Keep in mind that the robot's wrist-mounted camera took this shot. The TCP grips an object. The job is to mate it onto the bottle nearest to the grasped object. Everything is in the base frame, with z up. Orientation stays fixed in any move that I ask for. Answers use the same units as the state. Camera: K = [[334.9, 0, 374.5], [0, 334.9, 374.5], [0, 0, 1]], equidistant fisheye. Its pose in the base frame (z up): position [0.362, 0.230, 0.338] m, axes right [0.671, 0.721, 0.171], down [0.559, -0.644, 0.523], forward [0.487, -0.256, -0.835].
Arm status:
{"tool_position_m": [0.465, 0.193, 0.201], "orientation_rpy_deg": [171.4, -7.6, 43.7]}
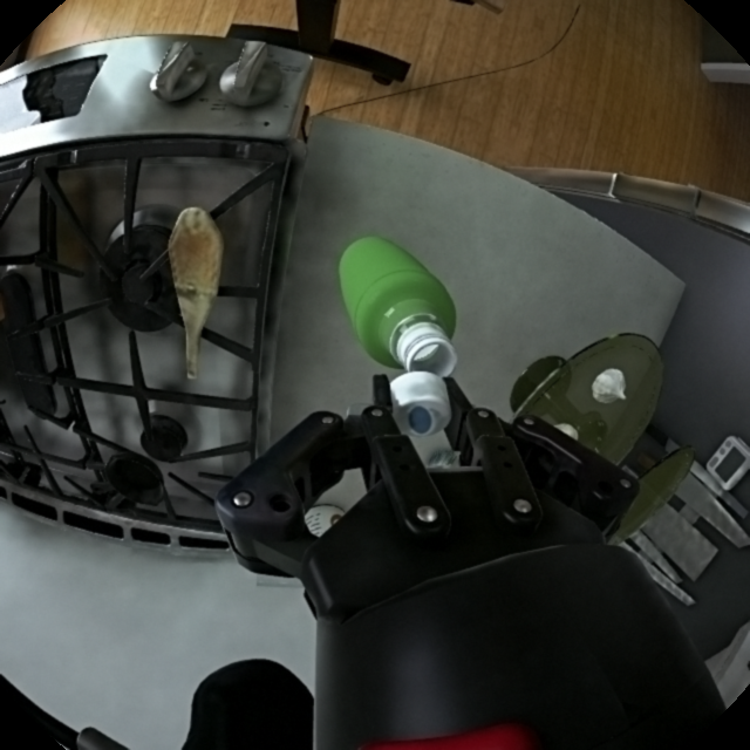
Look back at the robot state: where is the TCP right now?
[0.465, 0.193, 0.201]

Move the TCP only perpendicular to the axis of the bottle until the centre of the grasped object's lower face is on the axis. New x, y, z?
[0.463, 0.208, 0.201]
